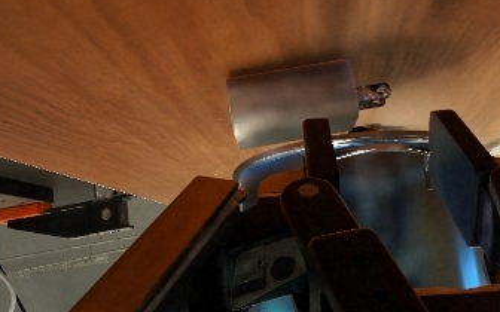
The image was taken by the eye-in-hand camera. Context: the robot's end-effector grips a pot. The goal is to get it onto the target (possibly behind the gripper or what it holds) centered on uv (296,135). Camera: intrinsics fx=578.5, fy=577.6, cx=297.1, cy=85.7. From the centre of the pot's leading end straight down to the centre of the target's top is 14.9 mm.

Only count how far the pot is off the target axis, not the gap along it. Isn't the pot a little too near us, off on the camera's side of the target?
No

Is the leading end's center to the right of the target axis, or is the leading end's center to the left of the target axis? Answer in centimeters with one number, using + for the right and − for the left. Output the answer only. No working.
+1.97

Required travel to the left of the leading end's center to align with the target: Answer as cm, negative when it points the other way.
+1.97

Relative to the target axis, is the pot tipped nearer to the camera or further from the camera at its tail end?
nearer

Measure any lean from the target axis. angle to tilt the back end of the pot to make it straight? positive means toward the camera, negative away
-5.6°

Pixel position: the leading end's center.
[353, 166]

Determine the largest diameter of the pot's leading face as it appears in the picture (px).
248 px

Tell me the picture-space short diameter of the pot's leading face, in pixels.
58 px

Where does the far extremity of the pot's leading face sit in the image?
[353, 189]

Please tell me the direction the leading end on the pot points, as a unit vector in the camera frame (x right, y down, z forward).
[-0.08, -0.93, 0.37]

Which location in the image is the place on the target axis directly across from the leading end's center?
[303, 172]

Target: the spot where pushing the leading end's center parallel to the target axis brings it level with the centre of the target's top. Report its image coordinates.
[346, 130]

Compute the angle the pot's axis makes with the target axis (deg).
7.7°
